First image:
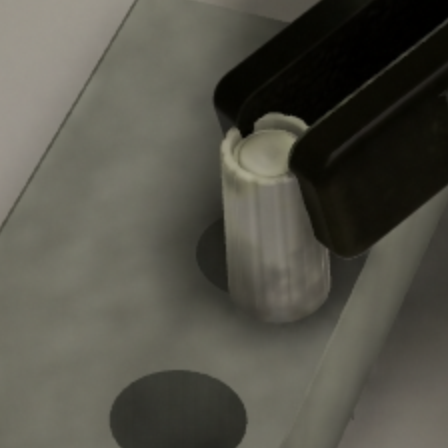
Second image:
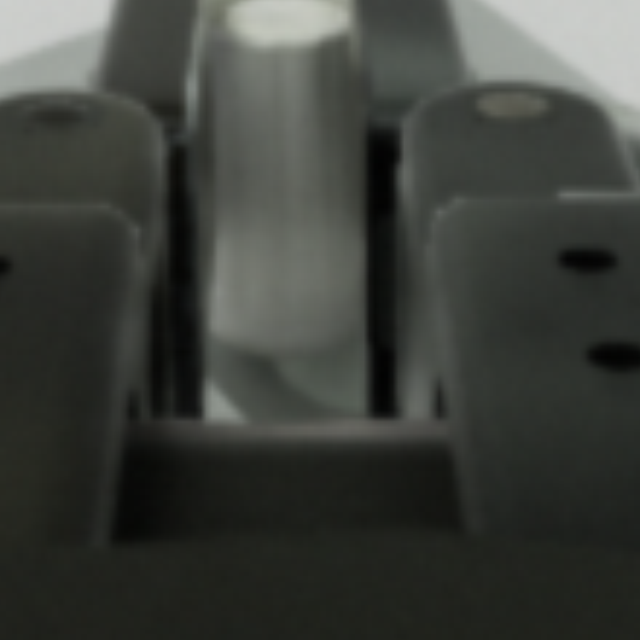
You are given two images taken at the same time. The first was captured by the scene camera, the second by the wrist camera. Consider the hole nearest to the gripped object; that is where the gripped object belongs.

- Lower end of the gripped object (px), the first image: (279, 285)
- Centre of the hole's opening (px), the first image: (261, 253)
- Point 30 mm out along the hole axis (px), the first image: (266, 93)
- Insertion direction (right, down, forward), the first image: [-0.01, 0.75, 0.66]
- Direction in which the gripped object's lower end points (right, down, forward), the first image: [0.07, 0.70, 0.71]
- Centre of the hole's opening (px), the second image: (381, 335)
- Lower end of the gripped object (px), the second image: (292, 309)
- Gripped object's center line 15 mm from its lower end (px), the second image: (286, 150)
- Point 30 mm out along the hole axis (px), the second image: (382, 21)
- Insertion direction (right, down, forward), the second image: [0.04, 0.80, 0.60]
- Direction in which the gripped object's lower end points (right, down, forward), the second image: [0.04, 0.85, 0.52]
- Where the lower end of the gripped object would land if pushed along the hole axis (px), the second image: (292, 316)
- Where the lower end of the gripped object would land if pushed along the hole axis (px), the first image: (279, 289)
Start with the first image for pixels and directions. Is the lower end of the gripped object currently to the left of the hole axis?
No
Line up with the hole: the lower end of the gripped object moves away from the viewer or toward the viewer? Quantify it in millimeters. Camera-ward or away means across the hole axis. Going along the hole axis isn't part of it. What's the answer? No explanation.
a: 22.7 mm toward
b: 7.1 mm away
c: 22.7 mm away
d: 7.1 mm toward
b
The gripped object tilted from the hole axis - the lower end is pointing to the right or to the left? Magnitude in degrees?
4° right
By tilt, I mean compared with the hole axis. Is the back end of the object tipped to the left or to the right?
left
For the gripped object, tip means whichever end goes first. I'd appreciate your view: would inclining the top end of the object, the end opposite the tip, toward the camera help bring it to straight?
No
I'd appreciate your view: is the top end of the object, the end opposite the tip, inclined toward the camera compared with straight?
Yes
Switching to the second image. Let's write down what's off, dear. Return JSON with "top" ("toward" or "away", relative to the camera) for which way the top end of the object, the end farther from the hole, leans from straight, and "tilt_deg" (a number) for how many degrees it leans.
{"top": "away", "tilt_deg": 6}
